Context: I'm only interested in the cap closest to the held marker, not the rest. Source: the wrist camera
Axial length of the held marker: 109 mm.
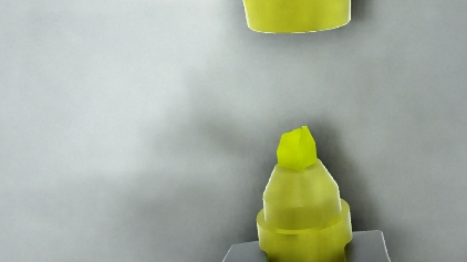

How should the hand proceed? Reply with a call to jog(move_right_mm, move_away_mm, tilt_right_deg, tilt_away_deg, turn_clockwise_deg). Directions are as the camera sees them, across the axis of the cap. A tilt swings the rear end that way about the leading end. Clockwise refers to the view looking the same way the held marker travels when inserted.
jog(1.9, 0.2, -1, 1, 0)
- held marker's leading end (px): (295, 124)
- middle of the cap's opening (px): (299, 23)
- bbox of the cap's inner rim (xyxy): [252, 15, 345, 32]
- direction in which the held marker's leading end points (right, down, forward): [-0.06, -0.96, -0.28]
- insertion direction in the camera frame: [-0.04, -0.96, -0.29]
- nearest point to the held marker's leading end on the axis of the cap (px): (307, 123)
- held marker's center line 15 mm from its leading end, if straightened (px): (302, 207)
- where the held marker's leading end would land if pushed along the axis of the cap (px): (287, 24)
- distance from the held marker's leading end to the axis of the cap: 2 mm
